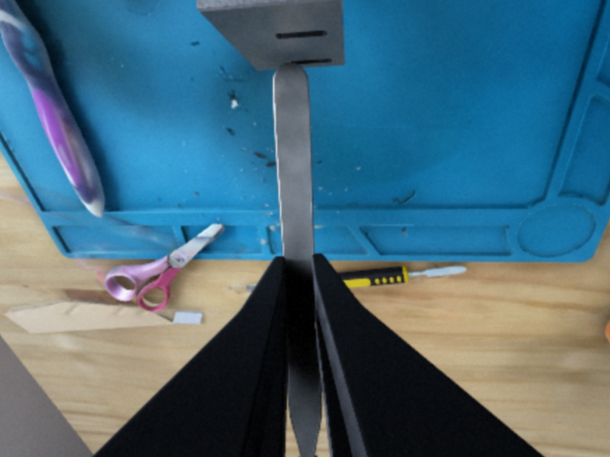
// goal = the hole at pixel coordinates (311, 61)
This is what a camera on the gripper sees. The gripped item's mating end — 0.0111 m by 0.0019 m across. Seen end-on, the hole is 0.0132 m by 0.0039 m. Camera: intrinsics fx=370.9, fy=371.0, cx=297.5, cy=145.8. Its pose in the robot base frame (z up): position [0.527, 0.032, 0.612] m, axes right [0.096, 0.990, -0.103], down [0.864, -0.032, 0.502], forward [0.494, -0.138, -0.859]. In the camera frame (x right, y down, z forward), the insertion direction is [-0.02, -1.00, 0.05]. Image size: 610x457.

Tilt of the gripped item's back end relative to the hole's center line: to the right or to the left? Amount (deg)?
1° right
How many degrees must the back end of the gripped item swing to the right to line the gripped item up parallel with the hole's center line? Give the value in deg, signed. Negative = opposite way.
-1
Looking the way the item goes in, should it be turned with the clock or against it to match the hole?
Against it
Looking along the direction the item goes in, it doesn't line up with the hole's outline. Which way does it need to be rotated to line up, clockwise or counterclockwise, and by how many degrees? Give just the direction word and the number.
counterclockwise 9
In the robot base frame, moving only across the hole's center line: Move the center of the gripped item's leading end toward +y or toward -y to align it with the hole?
+y
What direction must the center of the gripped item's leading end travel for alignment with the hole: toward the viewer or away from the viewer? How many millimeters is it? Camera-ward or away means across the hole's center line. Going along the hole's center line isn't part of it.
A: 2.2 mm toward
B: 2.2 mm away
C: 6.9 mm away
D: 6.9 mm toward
C
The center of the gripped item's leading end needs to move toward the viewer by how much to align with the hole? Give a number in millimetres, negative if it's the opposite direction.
-6.9
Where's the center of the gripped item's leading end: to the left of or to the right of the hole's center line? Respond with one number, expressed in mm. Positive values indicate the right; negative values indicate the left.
-6.8
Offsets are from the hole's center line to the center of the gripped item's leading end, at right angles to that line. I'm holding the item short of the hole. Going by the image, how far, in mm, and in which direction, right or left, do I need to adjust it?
6.8 mm, right
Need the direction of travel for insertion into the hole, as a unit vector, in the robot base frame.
[-0.84, 0.00, -0.54]
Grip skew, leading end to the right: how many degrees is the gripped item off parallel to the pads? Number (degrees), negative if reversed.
0
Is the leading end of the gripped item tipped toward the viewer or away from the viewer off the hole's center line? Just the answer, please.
Away
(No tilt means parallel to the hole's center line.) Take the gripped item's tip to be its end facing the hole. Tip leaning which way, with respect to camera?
Away from the camera.
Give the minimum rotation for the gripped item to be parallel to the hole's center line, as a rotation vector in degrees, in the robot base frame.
[1, 4, -2]
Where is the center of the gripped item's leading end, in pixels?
(289, 63)
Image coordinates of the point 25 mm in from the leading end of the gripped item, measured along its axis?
(293, 144)
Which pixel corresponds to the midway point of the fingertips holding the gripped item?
(299, 271)
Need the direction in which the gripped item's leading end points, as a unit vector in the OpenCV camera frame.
[-0.05, -0.99, 0.12]
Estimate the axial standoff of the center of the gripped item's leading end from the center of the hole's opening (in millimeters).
2.2
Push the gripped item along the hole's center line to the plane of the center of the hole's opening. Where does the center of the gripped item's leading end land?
(289, 55)
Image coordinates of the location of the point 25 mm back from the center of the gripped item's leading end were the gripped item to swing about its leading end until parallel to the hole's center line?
(291, 144)
